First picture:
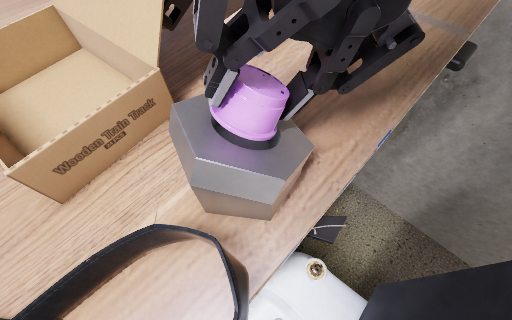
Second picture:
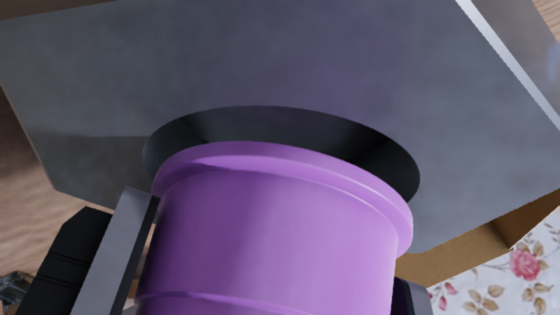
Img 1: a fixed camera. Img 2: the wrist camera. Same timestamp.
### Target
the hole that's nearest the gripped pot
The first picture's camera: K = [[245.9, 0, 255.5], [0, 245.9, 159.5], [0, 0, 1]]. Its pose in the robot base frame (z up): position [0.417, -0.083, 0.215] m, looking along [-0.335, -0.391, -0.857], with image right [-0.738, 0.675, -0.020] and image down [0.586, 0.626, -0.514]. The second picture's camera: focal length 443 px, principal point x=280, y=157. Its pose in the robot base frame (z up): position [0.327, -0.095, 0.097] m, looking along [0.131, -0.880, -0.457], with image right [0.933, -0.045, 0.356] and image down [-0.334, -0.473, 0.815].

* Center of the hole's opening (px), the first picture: x=247, y=125
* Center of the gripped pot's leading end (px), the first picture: x=243, y=117
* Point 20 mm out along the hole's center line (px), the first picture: x=254, y=105
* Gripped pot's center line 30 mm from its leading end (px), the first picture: x=259, y=85
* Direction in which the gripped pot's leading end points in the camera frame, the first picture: [-0.41, 0.70, 0.59]
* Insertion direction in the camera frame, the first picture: [-0.31, 0.72, 0.62]
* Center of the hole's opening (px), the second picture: x=279, y=183
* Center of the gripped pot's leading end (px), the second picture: x=280, y=213
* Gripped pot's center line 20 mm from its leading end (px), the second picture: x=263, y=301
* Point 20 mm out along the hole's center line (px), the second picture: x=270, y=272
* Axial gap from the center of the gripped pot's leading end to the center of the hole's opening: 5.0 mm
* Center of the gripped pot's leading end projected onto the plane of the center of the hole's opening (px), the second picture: x=282, y=193
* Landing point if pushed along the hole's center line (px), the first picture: x=242, y=122
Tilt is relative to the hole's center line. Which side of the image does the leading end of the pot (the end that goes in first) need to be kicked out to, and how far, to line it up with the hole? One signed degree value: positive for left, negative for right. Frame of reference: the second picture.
5.2°
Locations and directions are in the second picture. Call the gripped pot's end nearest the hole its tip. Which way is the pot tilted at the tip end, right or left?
Right
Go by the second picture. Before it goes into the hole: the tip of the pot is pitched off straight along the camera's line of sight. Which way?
Away from the lens
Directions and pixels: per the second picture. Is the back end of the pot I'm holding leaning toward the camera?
Yes.
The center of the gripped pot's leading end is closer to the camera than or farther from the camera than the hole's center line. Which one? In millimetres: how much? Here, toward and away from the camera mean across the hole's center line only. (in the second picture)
Farther, 5.4 mm
